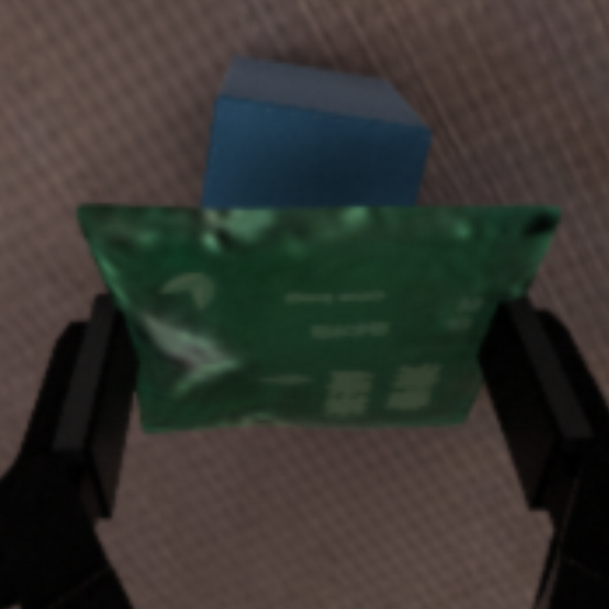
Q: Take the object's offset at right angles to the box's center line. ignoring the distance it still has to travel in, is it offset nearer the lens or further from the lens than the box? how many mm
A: nearer the lens, 4.0 mm
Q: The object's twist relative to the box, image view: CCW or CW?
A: CCW
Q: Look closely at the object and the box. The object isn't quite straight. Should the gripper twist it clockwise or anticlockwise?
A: clockwise
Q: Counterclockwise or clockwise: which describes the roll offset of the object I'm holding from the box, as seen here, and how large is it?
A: Counterclockwise, 8°.
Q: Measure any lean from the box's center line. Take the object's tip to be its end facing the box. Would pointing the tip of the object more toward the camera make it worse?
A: Yes
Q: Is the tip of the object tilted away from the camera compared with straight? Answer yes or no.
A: no
